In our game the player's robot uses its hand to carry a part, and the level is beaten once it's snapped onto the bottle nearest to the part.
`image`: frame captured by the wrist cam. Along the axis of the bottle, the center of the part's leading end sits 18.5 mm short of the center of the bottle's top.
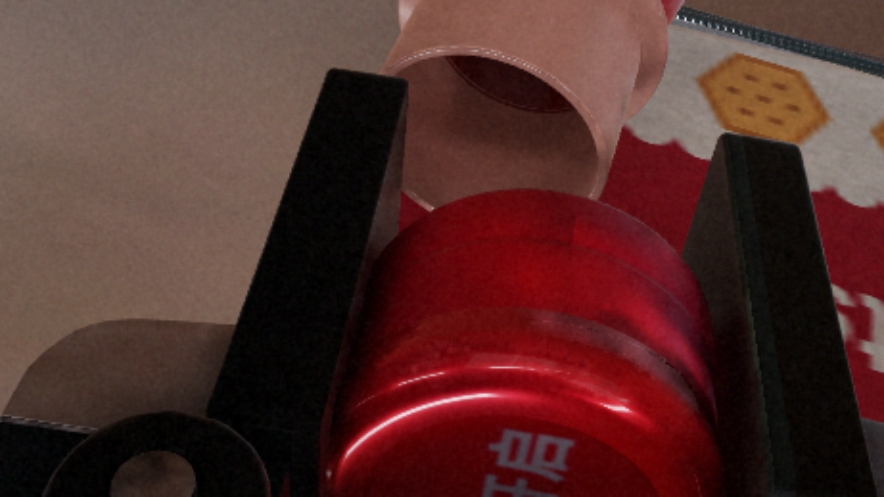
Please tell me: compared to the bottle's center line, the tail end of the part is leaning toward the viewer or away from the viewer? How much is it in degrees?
Toward, 14°
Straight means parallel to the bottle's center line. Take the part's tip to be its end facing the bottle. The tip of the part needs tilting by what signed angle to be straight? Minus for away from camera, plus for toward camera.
+14°
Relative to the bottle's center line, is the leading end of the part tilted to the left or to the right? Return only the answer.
Left
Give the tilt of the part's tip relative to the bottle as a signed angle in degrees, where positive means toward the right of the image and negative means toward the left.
-6°
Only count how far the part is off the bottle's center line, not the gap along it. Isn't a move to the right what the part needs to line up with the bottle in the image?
No
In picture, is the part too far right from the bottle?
Yes
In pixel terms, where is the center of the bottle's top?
x=483, y=150
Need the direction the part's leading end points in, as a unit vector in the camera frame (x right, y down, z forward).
[0.11, -0.58, 0.81]
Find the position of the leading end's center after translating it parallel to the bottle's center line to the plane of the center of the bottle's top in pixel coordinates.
x=580, y=171
